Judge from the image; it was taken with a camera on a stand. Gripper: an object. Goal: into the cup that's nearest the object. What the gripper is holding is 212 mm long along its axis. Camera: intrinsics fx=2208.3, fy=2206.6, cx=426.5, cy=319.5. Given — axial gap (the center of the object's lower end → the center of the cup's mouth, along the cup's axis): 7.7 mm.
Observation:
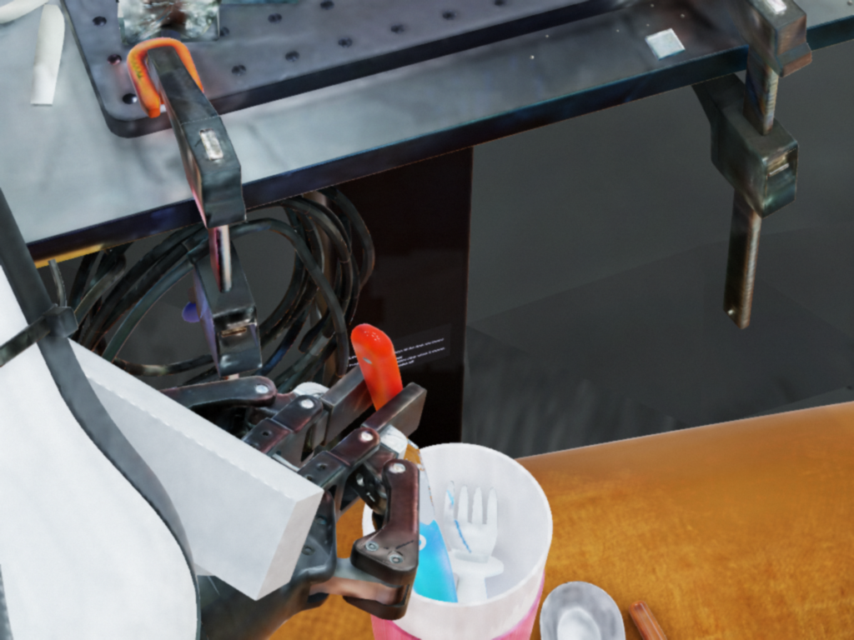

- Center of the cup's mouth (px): [457, 523]
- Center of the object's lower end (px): [424, 523]
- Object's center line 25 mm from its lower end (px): [418, 504]
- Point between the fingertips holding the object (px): [389, 391]
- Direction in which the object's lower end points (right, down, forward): [0.10, 0.42, 0.90]
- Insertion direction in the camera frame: [-0.01, 0.59, 0.81]
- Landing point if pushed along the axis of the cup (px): [424, 531]
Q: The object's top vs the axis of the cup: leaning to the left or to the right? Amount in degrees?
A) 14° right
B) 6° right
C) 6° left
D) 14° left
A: C
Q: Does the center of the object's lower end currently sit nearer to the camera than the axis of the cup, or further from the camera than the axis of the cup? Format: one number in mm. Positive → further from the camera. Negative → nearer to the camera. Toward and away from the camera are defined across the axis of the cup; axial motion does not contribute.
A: -5.1
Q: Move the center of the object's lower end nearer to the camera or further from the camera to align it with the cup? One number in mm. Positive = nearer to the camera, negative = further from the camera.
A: -5.1
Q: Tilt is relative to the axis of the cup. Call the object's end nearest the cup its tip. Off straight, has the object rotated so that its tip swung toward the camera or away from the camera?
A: Away from the camera
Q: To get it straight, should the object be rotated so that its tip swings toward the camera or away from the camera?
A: Toward the camera
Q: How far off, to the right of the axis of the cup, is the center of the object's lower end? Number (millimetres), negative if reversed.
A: -15.6
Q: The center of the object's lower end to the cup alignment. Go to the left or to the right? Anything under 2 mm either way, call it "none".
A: Right
